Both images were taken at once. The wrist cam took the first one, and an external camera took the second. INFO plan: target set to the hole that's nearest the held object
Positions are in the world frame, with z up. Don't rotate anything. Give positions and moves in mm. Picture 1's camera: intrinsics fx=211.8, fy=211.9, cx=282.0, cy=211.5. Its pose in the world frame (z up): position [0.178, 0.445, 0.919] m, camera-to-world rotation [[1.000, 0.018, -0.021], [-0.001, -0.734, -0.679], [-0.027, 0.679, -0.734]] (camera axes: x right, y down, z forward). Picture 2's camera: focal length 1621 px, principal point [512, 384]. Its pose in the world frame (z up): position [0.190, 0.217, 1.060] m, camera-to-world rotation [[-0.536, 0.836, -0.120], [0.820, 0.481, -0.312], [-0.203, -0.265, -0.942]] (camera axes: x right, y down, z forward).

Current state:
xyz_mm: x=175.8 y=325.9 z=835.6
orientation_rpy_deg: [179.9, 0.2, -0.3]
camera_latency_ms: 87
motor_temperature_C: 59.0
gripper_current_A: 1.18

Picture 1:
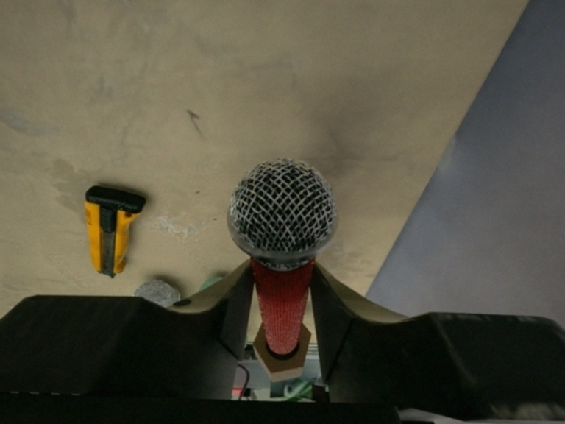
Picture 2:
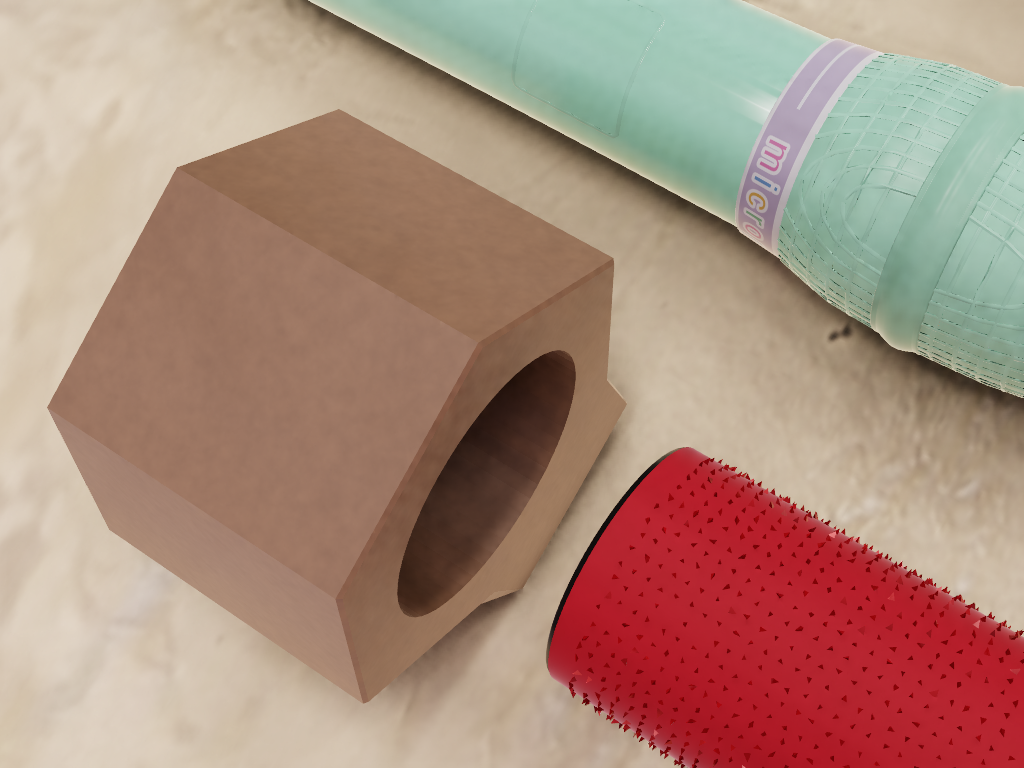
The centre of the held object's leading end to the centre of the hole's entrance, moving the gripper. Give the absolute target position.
x=176.1 y=302.8 z=832.6
